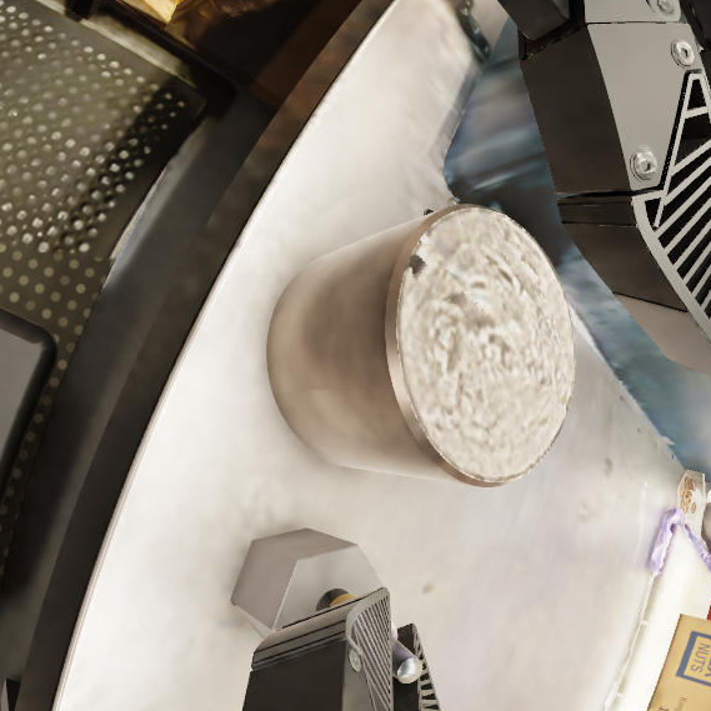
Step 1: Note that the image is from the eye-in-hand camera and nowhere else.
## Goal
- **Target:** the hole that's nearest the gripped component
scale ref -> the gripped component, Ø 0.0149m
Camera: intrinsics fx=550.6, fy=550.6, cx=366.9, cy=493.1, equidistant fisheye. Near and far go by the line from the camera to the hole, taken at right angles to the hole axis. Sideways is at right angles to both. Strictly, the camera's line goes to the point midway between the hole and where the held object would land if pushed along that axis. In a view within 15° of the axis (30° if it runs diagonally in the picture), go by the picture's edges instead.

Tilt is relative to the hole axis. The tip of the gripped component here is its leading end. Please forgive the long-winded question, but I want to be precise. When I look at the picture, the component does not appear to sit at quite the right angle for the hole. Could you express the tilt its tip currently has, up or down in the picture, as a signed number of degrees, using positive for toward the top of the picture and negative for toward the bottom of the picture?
+8°
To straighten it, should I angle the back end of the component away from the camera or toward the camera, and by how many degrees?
Away from the camera, 7 degrees
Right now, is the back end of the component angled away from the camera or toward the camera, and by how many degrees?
Toward the camera, 7 degrees
